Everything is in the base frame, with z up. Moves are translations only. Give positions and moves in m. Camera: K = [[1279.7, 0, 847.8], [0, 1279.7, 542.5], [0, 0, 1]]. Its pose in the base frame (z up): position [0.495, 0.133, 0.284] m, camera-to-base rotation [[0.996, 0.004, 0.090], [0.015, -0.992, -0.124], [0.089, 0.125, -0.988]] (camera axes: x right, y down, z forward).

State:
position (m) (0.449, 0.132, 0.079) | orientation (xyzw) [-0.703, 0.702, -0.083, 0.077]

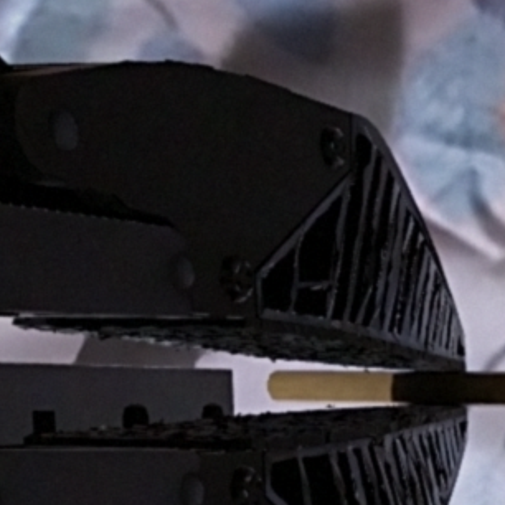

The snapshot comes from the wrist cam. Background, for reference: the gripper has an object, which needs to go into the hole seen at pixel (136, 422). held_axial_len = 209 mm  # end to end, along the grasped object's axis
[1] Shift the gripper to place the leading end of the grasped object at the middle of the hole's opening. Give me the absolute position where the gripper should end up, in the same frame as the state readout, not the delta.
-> (0.421, 0.125, 0.064)
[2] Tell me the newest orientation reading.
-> [-0.703, 0.702, -0.083, 0.077]
